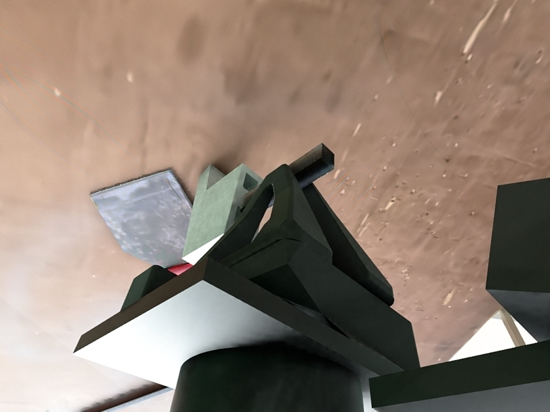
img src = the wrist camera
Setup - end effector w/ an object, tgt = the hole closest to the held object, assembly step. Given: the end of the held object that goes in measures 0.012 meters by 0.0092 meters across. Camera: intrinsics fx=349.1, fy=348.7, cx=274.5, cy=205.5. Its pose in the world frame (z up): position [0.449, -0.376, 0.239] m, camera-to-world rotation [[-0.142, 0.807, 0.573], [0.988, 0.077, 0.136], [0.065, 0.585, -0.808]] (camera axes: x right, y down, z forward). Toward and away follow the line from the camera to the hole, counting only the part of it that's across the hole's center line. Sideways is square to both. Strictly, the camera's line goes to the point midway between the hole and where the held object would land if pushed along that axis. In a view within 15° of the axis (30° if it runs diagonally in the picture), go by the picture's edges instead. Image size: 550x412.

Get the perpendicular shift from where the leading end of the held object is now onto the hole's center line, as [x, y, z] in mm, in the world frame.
[1.8, 0.0, 5.2]
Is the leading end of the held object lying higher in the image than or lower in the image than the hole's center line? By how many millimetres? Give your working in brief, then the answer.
Leading end at (247, 207), hole at (242, 218)
Gap along the axis ≈ 4.0 mm
Pushed straight in, it lands at (242, 210)
Its miss has a component of 6.8 px toward the top of the picture
Scale that way ≈ 1.79 px/mm
Offset = 6.8 / 1.79 = 3.8 mm
So: 3.8 mm higher
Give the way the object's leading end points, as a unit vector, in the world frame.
[0.76, -0.58, -0.28]
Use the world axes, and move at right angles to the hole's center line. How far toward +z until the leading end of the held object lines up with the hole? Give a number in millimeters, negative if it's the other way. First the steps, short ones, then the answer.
Move toward the bottom of the picture ≈ 3.8 mm, along [0.63, 0.59, 0.51]
Move further from the camera ≈ -4.0 mm, along [0.14, 0.56, -0.82]
z: 3.8 × 0.51 + -4.0 × -0.82 = 5.2 mm
So: 5.2
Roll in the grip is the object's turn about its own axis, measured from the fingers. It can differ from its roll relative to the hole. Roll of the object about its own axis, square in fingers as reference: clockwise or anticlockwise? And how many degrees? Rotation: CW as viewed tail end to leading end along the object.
1° anticlockwise
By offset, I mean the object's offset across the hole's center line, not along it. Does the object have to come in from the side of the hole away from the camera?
Yes
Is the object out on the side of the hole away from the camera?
Yes
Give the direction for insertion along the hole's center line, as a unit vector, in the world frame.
[0.76, -0.59, -0.27]
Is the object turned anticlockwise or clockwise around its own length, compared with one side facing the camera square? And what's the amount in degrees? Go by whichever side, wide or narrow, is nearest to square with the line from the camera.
34° anticlockwise
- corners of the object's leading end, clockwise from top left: (243, 195), (255, 204), (251, 219), (239, 211)
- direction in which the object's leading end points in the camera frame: [-0.70, 0.40, 0.59]
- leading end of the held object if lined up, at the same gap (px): (247, 215)
